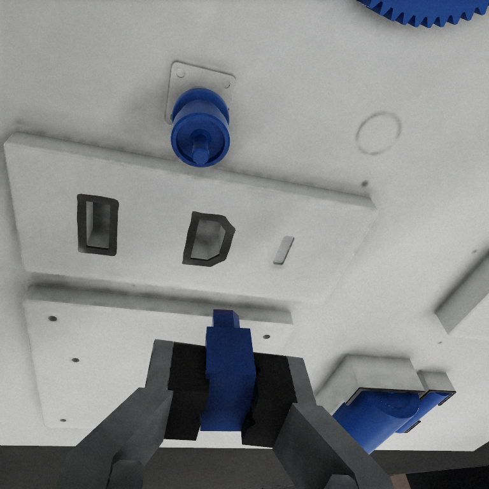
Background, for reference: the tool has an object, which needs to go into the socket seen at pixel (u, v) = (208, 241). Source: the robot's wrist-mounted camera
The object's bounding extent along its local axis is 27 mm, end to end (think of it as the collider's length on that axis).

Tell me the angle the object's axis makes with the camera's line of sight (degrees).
42
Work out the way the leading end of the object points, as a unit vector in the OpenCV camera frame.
[-0.08, -0.48, 0.87]
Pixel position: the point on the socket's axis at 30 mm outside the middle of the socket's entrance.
(209, 309)
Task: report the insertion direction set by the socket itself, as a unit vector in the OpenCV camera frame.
[-0.08, -0.65, 0.75]
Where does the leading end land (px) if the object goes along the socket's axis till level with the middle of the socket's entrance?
(220, 266)
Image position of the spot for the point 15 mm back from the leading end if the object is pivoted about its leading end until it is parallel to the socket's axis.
(226, 374)
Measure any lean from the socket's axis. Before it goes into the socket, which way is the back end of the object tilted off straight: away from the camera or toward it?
The back end is tilted 12° toward the camera.
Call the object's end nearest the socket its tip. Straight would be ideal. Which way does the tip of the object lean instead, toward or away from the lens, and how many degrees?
Away from the lens, 12°
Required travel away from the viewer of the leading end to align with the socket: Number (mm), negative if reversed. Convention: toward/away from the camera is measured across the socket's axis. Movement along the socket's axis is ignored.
-12.0
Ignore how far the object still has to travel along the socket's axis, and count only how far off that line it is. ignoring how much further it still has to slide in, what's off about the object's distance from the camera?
it's too far
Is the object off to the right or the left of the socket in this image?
The right
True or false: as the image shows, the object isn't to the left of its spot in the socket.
True
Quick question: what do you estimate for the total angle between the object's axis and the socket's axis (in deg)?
12
